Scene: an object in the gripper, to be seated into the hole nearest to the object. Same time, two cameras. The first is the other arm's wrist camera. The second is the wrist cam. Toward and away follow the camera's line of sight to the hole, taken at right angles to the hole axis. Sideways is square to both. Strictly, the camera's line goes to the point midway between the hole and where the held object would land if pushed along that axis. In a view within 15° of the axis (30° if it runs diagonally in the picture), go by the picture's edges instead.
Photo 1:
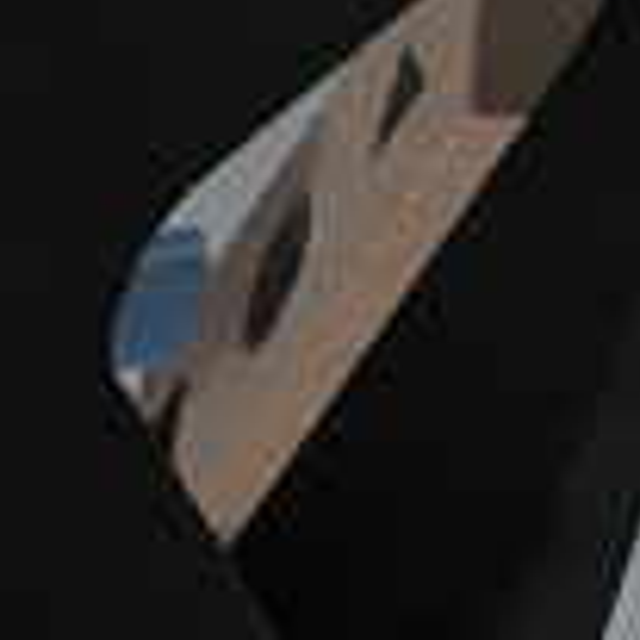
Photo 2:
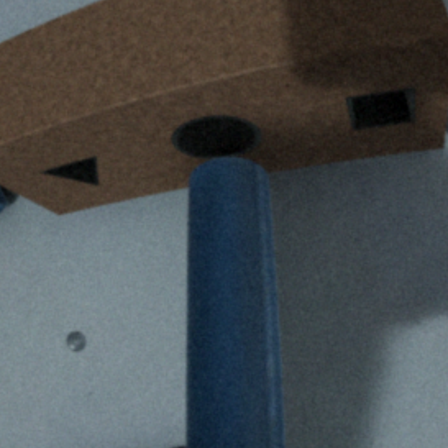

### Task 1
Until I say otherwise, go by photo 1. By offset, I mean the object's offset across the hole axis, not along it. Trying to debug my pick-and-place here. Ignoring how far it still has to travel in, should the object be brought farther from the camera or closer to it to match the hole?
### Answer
Closer

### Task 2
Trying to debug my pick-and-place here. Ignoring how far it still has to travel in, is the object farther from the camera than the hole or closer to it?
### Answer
Farther

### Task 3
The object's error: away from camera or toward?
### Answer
Away from the camera.

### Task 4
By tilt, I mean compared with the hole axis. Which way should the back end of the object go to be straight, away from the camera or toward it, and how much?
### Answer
Away from the camera, 5 degrees.

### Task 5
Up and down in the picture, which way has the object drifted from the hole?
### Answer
Down

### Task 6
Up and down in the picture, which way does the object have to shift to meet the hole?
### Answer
Up

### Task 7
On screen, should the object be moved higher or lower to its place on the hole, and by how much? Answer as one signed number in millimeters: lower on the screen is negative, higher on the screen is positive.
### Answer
+3 mm

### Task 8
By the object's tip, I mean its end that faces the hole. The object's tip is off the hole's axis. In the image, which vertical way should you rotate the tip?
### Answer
Down

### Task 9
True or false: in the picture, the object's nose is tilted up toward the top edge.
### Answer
True
